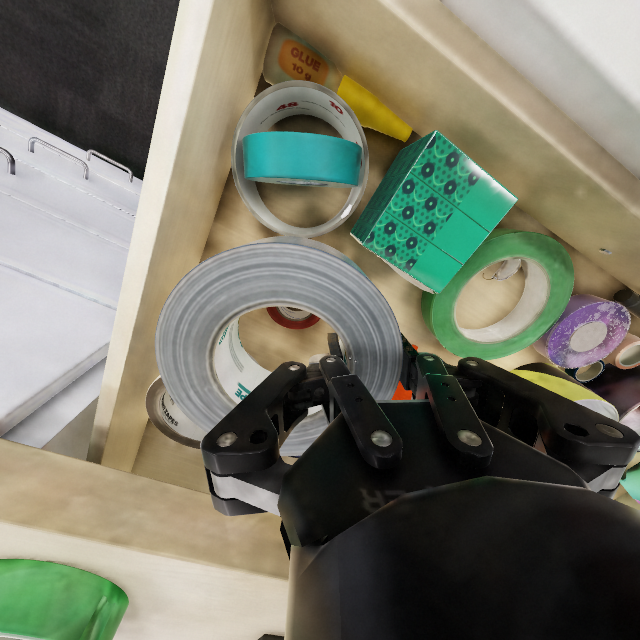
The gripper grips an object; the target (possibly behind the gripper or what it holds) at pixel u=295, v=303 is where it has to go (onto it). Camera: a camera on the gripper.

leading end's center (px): (289, 333)
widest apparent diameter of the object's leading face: 189 px
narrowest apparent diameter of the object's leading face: 169 px

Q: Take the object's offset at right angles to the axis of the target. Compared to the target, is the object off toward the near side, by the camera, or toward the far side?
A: Toward the far side, 9 mm.

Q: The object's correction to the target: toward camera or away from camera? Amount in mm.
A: Toward camera, 9 mm.

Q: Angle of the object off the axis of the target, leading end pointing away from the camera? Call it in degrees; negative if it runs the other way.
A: 4

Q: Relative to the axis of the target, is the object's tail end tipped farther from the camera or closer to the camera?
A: closer

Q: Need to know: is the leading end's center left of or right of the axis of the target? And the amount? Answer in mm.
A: 0 mm
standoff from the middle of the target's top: 38 mm
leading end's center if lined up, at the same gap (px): (292, 323)
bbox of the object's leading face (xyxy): [195, 236, 382, 406]
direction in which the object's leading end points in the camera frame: [-0.01, -0.38, 0.93]
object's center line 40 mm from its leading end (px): (283, 361)
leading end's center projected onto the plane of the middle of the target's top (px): (293, 312)

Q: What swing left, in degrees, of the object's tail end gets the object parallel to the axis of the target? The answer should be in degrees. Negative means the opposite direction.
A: -1
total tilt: 4°
